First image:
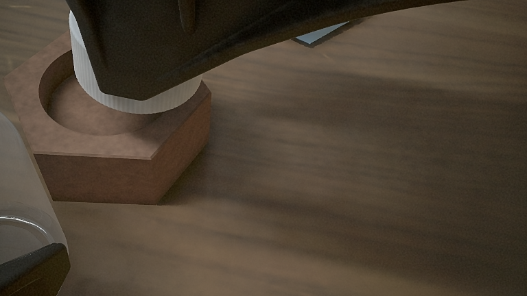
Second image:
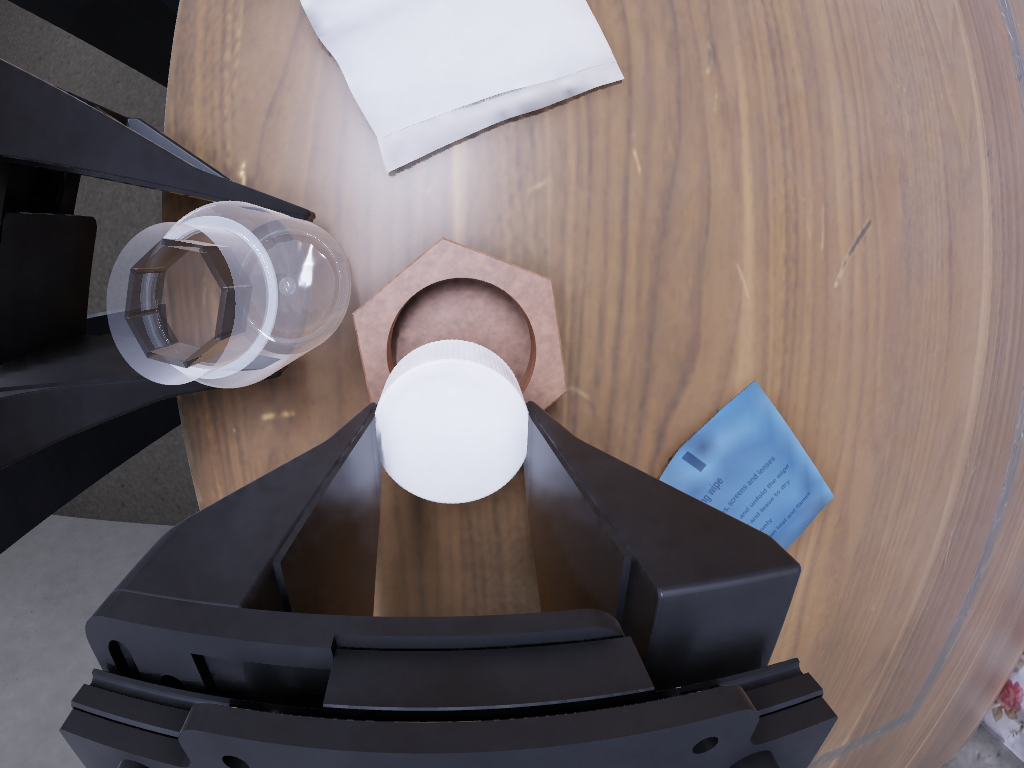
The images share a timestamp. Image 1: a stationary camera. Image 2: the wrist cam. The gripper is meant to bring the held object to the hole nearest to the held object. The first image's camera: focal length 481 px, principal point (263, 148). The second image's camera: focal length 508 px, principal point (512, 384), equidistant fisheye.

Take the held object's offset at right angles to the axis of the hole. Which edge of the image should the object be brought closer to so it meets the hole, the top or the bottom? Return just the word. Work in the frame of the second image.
top
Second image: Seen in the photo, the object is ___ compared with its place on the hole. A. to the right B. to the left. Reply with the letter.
B
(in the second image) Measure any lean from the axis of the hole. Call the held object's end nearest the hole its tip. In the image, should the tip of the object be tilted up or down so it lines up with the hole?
down
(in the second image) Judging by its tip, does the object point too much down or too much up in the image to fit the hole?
up
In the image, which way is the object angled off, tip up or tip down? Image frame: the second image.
Tip up
